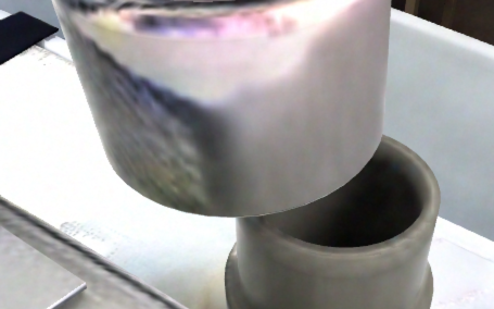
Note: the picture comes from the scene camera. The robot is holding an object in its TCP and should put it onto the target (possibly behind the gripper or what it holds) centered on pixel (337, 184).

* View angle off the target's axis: 50.1°

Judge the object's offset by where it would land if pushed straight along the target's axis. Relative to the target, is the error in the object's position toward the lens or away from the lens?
Toward the lens

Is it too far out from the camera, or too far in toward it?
Too far in toward the camera, 3.4 mm.
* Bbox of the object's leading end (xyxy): [103, 46, 383, 218]

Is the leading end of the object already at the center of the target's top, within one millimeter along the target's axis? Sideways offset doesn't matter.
No
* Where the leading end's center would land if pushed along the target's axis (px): (248, 189)

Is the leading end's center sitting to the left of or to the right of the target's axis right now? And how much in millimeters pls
Left, 22.8 mm

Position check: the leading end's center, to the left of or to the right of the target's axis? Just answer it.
Left
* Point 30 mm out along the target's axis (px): (346, 83)
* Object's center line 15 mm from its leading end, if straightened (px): (244, 61)
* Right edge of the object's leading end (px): (384, 117)

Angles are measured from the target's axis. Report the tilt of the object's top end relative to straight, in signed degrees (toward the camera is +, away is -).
+2.9°
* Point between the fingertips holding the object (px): (249, 132)
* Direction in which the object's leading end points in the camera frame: [-0.01, 0.69, 0.72]
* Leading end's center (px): (246, 119)
